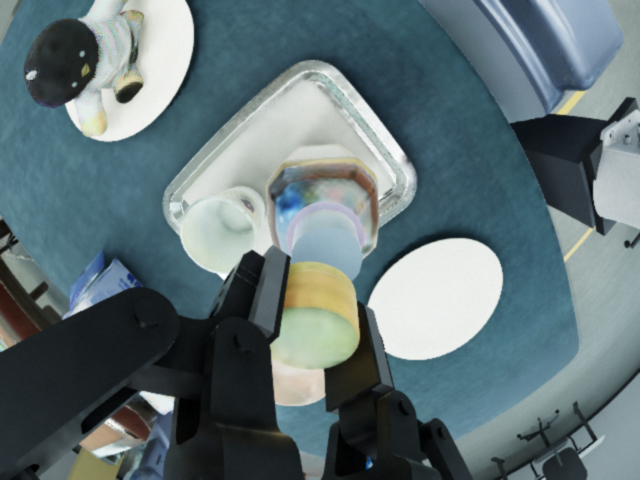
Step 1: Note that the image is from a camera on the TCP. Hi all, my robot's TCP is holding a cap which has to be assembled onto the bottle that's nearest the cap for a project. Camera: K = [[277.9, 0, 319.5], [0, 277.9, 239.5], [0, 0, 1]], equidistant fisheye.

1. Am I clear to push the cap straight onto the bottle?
No. Swing the cap's back end 6° closer to the camera, pivoting on its leading end. Shift the cap 6.2 mm right and 9.5 mm closer to the camera. Then guide it straight on.

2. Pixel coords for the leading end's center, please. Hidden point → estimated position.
(310, 298)

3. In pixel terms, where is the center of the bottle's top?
(327, 260)

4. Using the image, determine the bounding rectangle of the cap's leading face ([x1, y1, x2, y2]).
[265, 261, 355, 327]

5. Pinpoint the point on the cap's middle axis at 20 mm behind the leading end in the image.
(307, 341)

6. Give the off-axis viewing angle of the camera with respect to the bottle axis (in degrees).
28°

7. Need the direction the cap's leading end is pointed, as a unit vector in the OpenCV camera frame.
[0.02, -0.50, 0.86]

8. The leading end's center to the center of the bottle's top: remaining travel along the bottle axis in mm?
10.3 mm

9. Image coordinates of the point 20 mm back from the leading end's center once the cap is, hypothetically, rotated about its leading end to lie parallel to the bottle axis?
(309, 336)

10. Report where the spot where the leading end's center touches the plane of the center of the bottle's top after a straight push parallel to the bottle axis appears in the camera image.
(310, 282)
